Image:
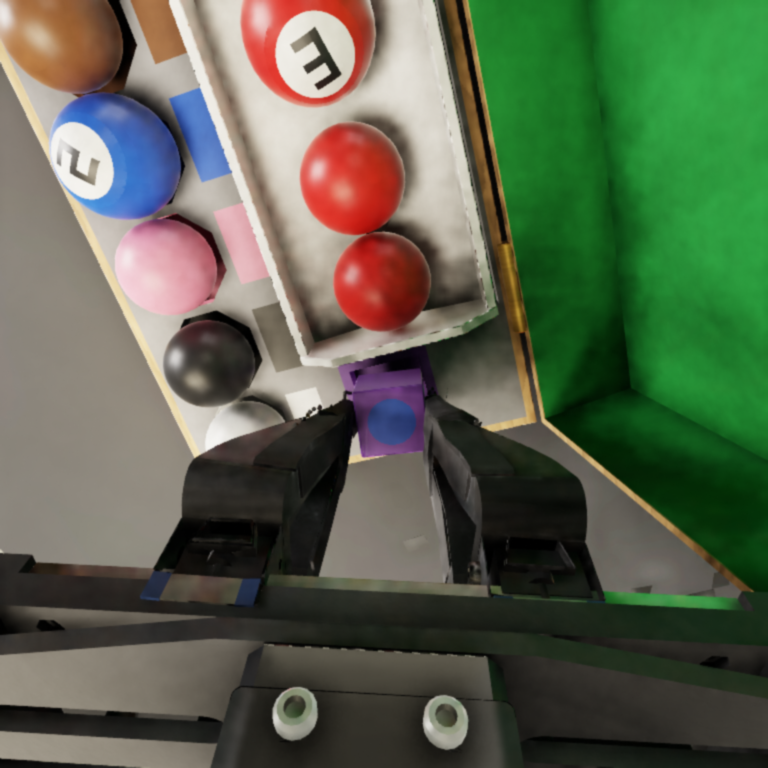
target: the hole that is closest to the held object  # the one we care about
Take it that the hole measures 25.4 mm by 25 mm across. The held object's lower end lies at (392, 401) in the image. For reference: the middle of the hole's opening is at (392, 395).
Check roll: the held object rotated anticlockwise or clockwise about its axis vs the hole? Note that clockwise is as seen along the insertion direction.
clockwise
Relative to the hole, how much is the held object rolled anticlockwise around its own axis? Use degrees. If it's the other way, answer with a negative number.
-7.3
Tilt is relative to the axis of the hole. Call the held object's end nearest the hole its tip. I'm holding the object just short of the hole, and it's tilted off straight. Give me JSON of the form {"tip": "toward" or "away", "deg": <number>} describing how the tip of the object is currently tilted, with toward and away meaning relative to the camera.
{"tip": "away", "deg": 8.4}
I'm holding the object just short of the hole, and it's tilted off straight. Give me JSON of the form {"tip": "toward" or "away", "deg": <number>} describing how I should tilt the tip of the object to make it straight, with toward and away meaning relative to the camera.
{"tip": "toward", "deg": 8.4}
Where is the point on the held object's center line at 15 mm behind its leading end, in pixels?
(392, 415)
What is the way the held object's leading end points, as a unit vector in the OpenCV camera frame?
[0.03, -0.25, 0.97]
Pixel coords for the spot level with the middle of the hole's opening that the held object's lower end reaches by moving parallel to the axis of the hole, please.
(393, 395)
